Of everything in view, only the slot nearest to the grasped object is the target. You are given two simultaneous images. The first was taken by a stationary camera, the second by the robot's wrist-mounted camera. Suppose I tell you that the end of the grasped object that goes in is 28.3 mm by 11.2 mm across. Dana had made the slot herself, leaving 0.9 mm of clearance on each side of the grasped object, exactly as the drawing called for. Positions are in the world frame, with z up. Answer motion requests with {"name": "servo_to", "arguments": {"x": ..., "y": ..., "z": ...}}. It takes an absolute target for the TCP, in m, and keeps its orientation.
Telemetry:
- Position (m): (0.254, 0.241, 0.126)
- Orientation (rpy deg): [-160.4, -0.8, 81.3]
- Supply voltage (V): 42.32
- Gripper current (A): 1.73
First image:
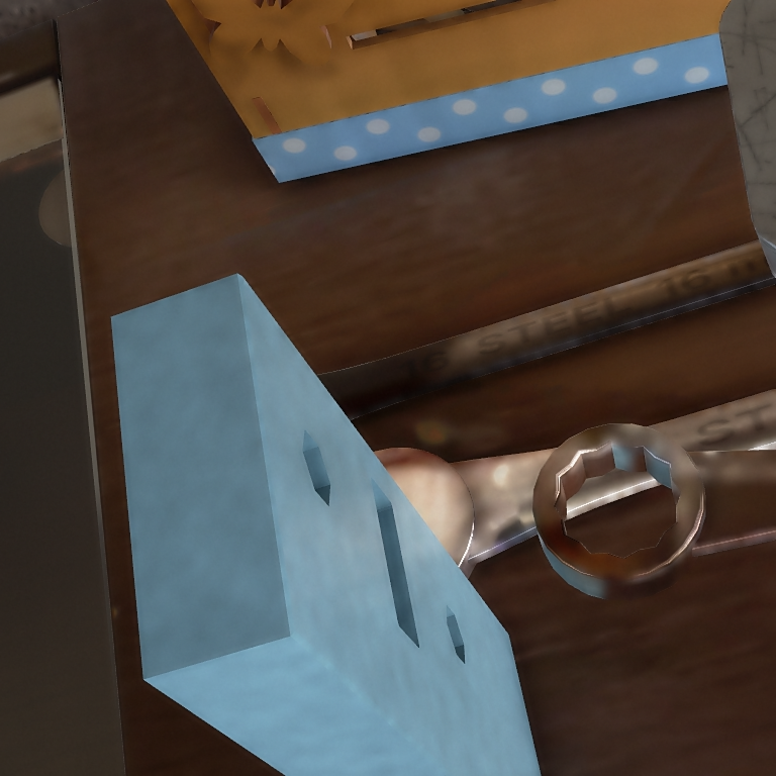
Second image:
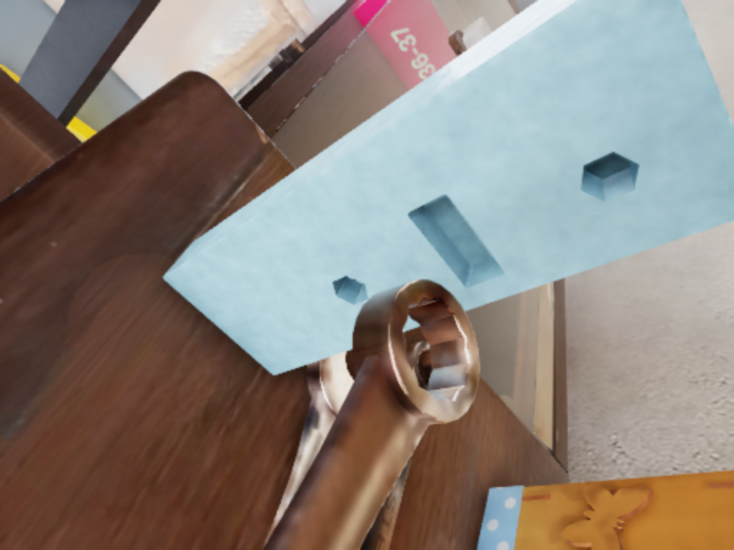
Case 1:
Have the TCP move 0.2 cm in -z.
{"name": "servo_to", "arguments": {"x": 0.254, "y": 0.241, "z": 0.124}}
